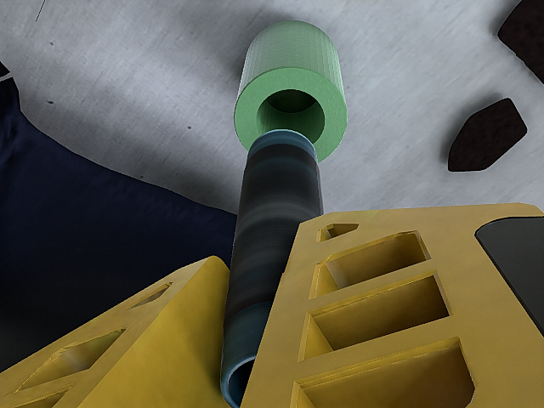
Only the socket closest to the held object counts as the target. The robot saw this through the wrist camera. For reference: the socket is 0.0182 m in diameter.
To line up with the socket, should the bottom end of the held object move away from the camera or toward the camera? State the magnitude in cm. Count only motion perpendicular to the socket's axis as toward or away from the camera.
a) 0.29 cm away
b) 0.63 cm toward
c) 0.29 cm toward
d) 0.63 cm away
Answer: d

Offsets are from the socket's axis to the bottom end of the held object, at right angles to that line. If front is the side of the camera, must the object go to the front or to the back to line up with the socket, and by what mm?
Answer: To the back, 6.3 mm.

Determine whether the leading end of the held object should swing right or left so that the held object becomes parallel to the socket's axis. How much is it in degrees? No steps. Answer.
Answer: Right, 1°
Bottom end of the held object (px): (282, 160)
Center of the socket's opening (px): (290, 121)
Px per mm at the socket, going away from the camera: 3.4
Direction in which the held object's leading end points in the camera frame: [0.02, -0.57, 0.82]
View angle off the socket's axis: 26°

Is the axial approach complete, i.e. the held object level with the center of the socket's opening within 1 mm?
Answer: No
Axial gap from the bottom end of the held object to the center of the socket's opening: 3.11 cm
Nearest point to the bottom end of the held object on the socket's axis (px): (288, 185)
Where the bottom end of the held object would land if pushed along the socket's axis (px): (285, 99)
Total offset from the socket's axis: 0.64 cm
